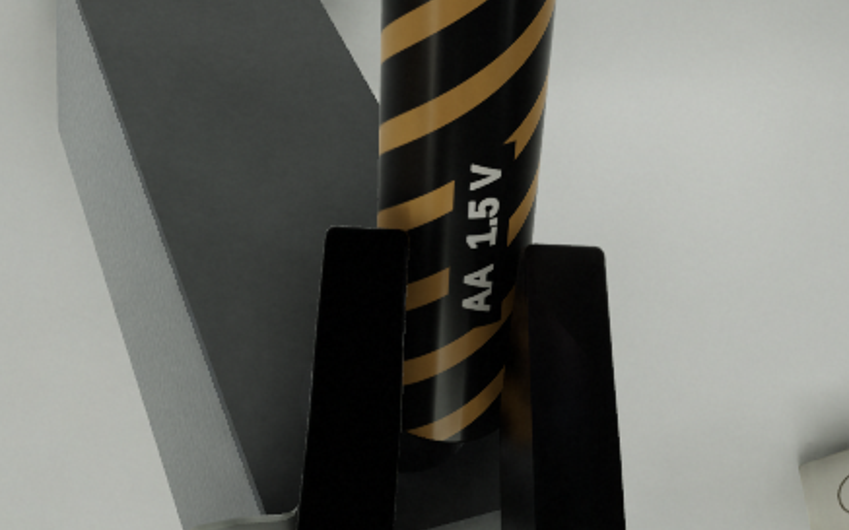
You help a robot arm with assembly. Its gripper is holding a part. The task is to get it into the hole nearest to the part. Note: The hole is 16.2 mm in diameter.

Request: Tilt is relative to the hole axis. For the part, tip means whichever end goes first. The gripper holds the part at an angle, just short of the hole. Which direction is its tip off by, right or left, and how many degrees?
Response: Right, 11 degrees
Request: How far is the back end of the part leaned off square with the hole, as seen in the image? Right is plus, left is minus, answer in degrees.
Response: -11°
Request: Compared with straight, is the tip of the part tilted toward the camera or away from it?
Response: The tip is tilted 8° toward the camera.
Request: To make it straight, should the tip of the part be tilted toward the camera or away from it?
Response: The tip should be tilted 8° away from the camera.
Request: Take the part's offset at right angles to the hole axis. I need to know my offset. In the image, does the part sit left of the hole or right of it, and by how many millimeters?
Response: Right of it, 4.7 mm
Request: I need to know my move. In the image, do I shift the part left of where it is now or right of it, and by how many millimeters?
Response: Left of it, 4.7 mm
